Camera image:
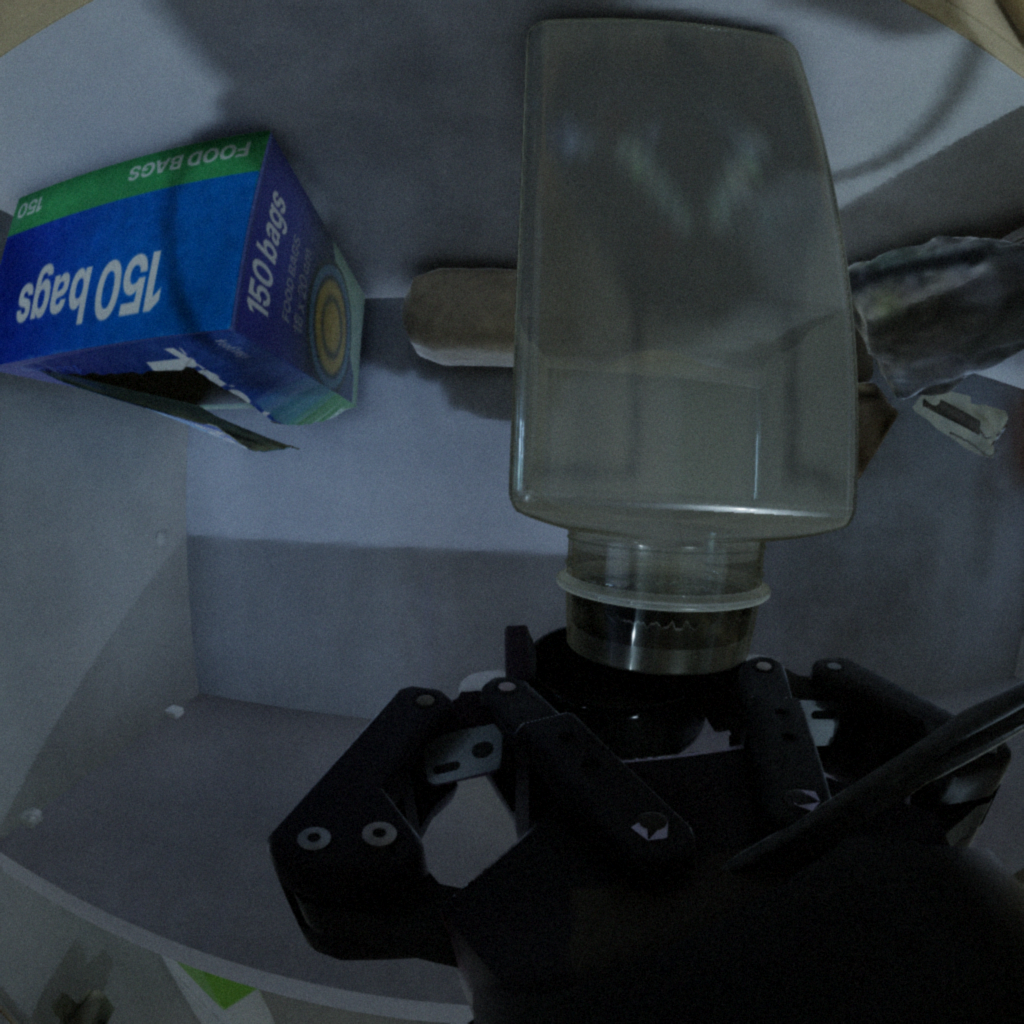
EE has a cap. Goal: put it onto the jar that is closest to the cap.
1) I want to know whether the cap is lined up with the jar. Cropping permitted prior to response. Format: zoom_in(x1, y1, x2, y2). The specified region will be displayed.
zoom_in(430, 440, 900, 910)
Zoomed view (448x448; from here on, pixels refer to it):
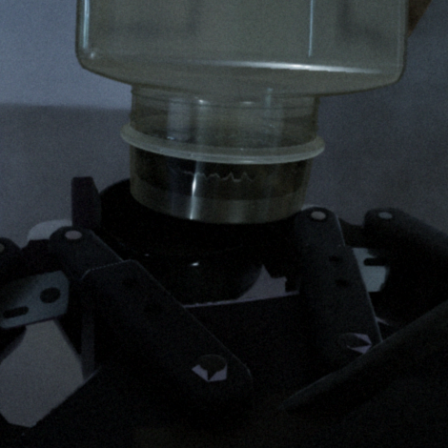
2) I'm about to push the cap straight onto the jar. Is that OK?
No. Swing the cap's rear end 8.6 deg towards the camera, pivoting on its leading end. Shift the cap 10 mm right and 10 mm towards the camera. Then guide it straight on.
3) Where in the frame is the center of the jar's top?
(217, 193)
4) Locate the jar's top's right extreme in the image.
(303, 198)
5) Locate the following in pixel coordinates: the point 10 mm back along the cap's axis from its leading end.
(178, 235)
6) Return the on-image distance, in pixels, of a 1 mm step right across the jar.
3.6
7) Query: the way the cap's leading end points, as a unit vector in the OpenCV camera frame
[-0.01, -0.98, -0.20]
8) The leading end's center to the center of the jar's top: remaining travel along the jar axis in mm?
9 mm
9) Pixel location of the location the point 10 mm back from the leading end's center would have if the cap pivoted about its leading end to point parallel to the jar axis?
(177, 238)
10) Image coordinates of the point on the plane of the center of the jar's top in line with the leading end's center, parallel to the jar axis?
(183, 180)
